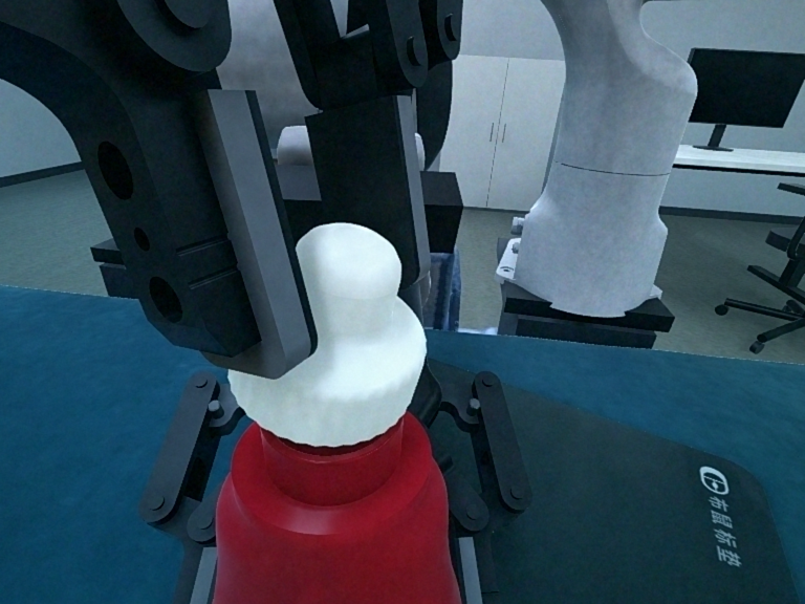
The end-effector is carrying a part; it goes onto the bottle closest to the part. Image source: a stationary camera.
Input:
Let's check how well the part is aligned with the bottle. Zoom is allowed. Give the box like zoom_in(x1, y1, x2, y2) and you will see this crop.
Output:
zoom_in(140, 80, 560, 500)
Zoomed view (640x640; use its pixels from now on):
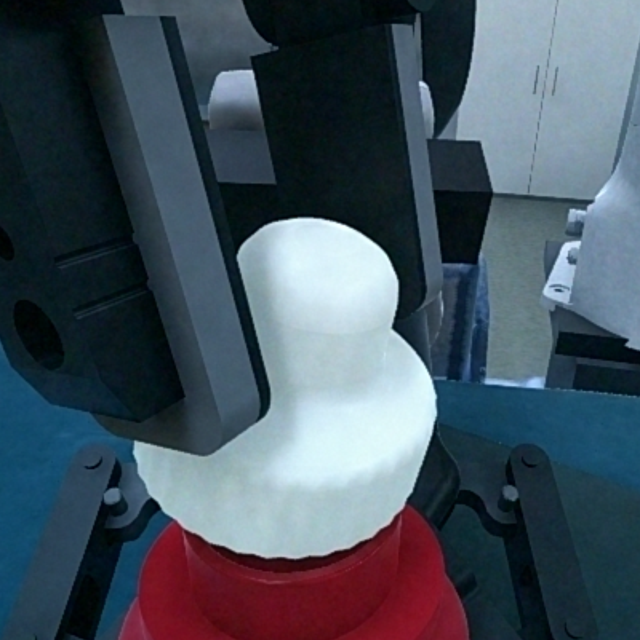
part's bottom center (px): (283, 439)
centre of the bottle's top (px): (295, 495)
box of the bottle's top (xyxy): [181, 431, 402, 584]
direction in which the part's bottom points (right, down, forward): [-0.26, 0.79, 0.55]
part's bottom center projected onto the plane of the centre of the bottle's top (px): (284, 474)
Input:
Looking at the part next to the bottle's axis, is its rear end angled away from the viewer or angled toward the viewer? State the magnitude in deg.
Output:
8.9° toward
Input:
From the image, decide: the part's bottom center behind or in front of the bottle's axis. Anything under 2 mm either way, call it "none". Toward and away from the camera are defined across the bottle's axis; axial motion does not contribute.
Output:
behind
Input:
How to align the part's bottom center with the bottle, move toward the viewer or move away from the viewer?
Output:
toward
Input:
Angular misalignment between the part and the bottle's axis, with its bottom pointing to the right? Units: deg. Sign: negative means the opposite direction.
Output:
-10.3
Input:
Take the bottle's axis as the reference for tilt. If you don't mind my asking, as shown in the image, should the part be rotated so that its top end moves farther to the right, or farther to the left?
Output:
Its top end should move 10.3° farther to the left.
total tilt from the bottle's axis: 13.6°
